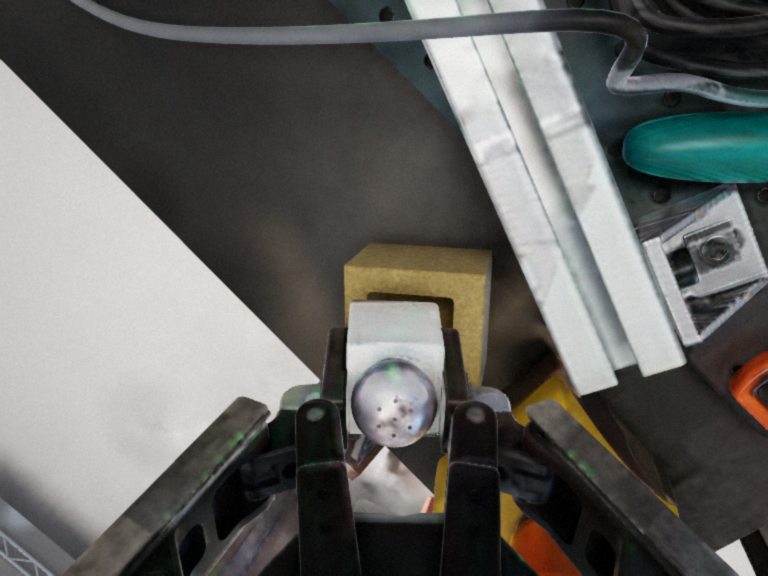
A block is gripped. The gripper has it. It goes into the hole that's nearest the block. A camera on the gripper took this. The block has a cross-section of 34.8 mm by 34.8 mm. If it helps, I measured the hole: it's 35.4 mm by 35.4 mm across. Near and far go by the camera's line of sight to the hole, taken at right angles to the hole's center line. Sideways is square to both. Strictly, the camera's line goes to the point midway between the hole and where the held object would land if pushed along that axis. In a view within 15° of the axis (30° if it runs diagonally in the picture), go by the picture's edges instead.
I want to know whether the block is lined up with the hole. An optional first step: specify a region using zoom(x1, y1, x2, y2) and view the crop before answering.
zoom(230, 240, 530, 540)
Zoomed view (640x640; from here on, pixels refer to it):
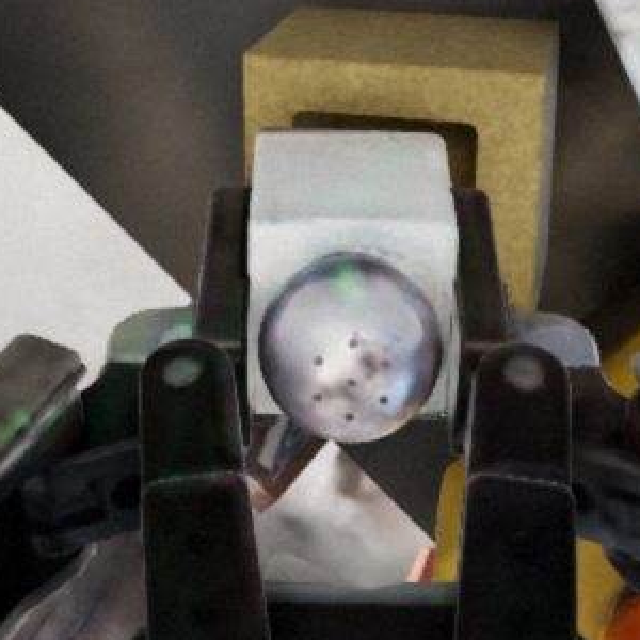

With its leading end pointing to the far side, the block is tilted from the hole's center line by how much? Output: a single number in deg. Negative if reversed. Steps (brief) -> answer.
Leading end at (346, 219)
50 mm back along its center line: (349, 306)
If it were straight, that would be at (271, 346)
The difference has a component of 67.1 px to the near side
At about 5.85 px/mm, that's 67.1 / 5.85 = 11.5 mm
Its rear end leans asin(11.5 / 50) = 13° that way, so its leading end points to the far side
Answer: 13

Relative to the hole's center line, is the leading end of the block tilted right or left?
Left

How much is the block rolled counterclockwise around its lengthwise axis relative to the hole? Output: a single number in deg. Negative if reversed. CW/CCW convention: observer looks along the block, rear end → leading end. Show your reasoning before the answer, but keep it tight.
Across its leading end, its midline runs from (253, 215) to (439, 223)
Matched to the hole, that would run from (253, 217) to (439, 221)
So it's rolled about 1° clockwise
Answer: -1

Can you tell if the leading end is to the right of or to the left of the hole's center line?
Left

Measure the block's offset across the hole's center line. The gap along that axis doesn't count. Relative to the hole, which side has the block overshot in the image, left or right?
Left

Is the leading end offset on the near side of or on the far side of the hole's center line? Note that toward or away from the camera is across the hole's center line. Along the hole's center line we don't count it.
Far side

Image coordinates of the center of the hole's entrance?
(382, 204)

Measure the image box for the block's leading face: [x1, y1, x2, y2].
[250, 124, 444, 312]

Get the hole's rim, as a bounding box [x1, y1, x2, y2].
[292, 109, 478, 298]

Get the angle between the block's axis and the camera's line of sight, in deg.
15

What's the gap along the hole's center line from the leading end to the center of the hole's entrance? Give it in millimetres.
7.4 mm

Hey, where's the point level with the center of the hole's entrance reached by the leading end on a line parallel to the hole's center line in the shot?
(355, 204)

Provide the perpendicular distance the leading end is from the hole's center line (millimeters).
5.3
